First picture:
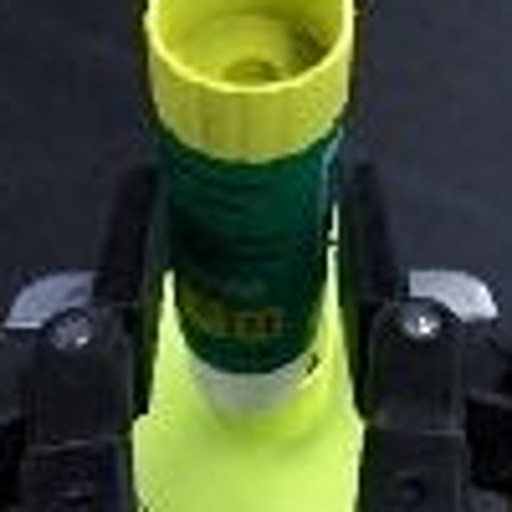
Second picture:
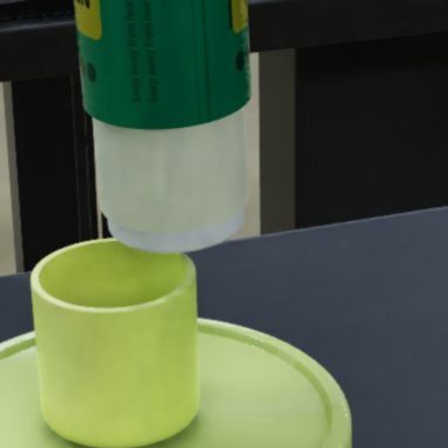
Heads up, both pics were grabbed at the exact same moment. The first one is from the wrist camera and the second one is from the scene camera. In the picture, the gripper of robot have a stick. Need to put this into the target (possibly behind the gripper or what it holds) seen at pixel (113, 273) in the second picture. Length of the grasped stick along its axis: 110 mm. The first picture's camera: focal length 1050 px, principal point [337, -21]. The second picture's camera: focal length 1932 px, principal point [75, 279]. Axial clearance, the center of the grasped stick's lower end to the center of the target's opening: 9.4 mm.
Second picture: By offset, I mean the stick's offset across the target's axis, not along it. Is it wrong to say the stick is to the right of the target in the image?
No
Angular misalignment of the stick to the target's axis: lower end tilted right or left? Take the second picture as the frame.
right
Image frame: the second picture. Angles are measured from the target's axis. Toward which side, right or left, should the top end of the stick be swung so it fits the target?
right
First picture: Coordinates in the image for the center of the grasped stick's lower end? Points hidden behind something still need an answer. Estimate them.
[250, 361]
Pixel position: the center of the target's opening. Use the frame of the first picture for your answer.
[269, 331]
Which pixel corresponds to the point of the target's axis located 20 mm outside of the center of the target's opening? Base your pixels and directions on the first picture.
[269, 289]
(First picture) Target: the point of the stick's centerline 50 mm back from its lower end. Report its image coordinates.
[250, 236]
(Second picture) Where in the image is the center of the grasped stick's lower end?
[176, 225]
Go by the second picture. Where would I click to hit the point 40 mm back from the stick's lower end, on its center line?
[161, 16]
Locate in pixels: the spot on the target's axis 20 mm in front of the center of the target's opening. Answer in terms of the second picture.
[107, 174]
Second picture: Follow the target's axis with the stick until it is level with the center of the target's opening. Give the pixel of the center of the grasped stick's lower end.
[178, 270]
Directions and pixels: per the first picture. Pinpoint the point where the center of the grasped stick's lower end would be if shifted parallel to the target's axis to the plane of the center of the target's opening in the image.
[250, 379]
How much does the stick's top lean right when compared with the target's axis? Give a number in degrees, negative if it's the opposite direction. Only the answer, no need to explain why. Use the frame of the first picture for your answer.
1
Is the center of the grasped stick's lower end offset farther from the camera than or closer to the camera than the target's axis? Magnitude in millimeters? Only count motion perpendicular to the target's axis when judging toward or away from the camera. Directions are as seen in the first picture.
closer, 11.2 mm
